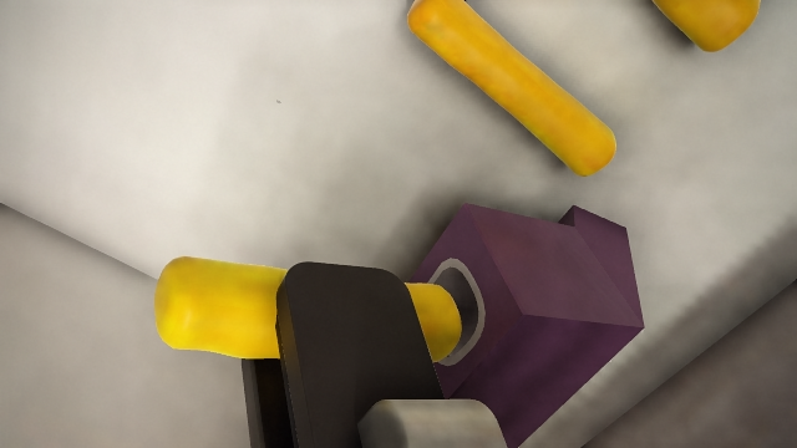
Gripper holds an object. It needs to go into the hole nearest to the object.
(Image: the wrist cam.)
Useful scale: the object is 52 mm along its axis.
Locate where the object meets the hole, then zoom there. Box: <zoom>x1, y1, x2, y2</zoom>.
<zoom>220, 8, 660, 448</zoom>
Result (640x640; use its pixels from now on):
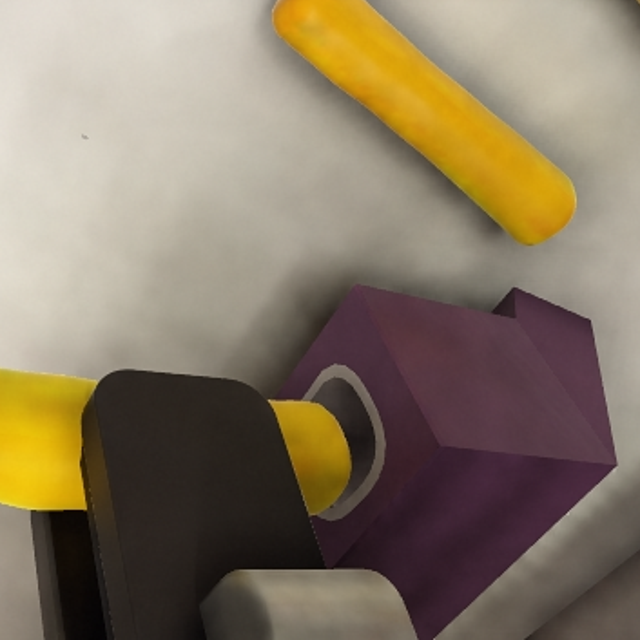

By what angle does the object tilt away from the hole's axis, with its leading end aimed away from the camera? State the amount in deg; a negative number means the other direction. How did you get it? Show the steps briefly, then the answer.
If it were straight, the object would be seen about 53° from end-on
It's seen about 54° from end-on
Its back end leans 54 - 53 = 1° away from the camera, so its leading end points toward the camera
Answer: -1

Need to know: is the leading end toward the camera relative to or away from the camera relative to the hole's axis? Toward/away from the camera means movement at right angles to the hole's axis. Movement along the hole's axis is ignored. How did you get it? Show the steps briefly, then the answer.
Leading end at (327, 459), hole at (332, 441)
Gap along the axis ≈ 6.1 mm
Pushed straight in, it lands at (364, 463)
Its miss has a component of 33.6 px toward the camera
Scale that way ≈ 4.53 px/mm
Offset = 33.6 / 4.53 = 7.4 mm
Answer: Toward

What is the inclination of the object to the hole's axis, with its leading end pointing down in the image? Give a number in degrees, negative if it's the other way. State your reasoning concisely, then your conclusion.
Leading end at (327, 459)
30 mm back along its center line: (114, 441)
If it were straight, that would be at (116, 440)
The difference has a component of 2.1 px down in the image
At about 8.87 px/mm, that's 2.1 / 8.87 = 0.2 mm
Its back end leans asin(0.2 / 30) = 0° that way
Answer: 0
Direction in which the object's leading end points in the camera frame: [0.85, 0.15, 0.51]
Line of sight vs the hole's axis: 53 deg
